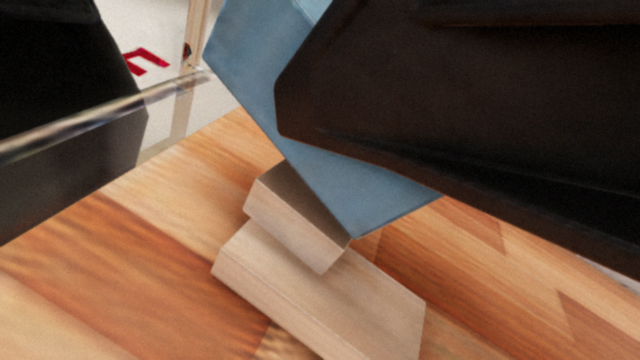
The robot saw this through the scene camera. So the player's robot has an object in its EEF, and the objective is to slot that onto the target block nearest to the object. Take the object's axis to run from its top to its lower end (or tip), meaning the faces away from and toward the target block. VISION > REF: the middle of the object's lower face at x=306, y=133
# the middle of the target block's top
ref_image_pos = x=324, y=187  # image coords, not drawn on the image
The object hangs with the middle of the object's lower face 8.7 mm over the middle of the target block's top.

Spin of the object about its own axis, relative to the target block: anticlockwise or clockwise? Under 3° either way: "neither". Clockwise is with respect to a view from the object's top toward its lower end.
neither
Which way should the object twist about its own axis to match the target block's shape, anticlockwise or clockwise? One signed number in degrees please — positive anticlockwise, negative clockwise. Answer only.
2
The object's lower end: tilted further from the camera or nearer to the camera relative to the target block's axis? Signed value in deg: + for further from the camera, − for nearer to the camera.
5
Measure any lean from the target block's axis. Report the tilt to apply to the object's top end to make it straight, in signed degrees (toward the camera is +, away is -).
-5°
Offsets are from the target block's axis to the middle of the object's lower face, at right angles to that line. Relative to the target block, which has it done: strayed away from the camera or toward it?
away
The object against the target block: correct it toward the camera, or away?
toward the camera
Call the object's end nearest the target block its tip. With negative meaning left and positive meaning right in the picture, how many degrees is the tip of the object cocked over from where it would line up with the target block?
-13°
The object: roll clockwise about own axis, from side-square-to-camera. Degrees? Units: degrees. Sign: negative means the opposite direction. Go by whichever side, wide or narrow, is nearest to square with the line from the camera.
10
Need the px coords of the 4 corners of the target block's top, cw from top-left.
x=253, y=177, x=310, y=139, x=381, y=195, x=345, y=252
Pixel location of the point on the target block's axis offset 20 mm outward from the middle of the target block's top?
x=359, y=135
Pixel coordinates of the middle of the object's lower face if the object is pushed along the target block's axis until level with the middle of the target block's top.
x=295, y=155
